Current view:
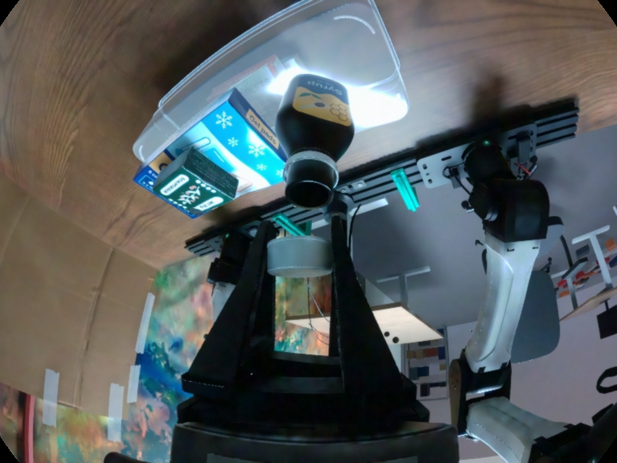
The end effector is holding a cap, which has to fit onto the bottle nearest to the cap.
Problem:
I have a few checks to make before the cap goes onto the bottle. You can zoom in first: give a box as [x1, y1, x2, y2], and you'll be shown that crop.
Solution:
[230, 140, 400, 310]
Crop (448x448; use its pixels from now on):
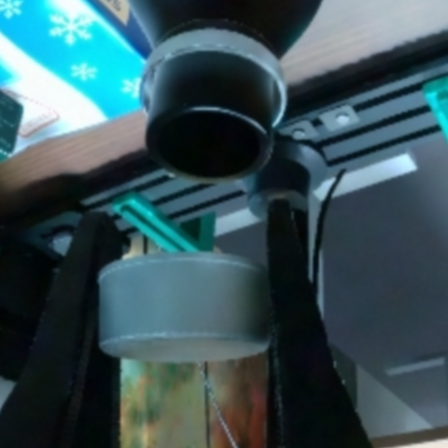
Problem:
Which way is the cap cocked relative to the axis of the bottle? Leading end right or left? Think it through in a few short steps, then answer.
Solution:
Leading end at (183, 276)
10 mm back along its center line: (184, 330)
If it were straight, that would be at (178, 326)
The difference has a component of 5.8 px right
At about 5.72 px/mm, that's 5.8 / 5.72 = 1.0 mm
Its tail end leans asin(1.0 / 10) = 6° that way, so its leading end points left
Final answer: left
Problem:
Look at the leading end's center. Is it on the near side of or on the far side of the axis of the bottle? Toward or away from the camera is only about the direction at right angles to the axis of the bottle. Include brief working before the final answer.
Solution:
Leading end at (183, 276), bottle at (208, 146)
Gap along the axis ≈ 24.8 mm
Pushed straight on, it lands at (193, 167)
Its miss has a component of 21.8 px to the far side
Scale that way ≈ 3.18 px/mm
Offset = 21.8 / 3.18 = 6.9 mm
Final answer: far side
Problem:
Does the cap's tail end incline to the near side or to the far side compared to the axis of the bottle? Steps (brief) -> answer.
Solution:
If it were straight, the cap would be seen about 61° from end-on
It's seen about 75° from end-on
Its tail end leans 75 - 61 = 14° to the far side, so its leading end points to the near side
Final answer: far side
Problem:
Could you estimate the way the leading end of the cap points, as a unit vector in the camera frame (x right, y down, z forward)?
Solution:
[-0.02, -0.95, 0.31]
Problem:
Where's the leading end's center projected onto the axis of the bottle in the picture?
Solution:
(199, 258)
